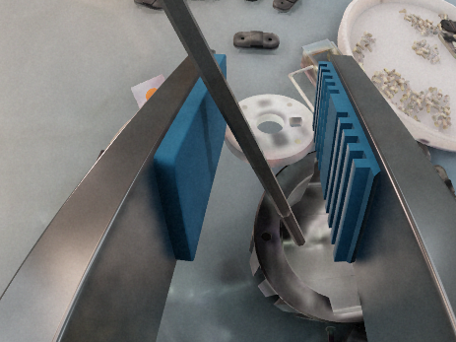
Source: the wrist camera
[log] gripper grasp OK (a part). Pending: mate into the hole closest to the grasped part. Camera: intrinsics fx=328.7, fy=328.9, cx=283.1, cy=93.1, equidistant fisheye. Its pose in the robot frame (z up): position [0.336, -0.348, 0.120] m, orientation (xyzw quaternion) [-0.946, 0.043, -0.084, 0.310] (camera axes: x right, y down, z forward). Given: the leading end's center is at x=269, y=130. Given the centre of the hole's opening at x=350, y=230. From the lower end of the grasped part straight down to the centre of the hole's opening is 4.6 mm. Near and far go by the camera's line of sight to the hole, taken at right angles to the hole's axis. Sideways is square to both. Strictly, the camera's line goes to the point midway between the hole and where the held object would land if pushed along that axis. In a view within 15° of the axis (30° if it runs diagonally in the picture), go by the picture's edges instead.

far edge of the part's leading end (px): x=291, y=104
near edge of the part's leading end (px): x=244, y=161
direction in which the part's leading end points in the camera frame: [-0.05, 0.77, 0.63]
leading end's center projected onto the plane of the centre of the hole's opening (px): x=268, y=138
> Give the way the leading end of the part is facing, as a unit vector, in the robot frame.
[0.05, -0.25, -0.97]
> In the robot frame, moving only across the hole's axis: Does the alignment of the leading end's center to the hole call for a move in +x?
yes
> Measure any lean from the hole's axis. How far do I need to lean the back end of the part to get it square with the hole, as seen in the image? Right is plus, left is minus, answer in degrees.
11°
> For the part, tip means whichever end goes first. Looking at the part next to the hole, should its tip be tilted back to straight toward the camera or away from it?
Its tip should be tilted back away from the camera.
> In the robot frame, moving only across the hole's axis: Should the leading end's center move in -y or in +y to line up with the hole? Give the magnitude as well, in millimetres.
-y, 29.4 mm
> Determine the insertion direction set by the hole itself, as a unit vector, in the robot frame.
[0.00, 0.00, -1.00]
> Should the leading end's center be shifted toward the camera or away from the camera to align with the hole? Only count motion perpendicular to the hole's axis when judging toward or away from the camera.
toward
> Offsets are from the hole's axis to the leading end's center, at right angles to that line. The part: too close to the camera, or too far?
Too far
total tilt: 14 degrees
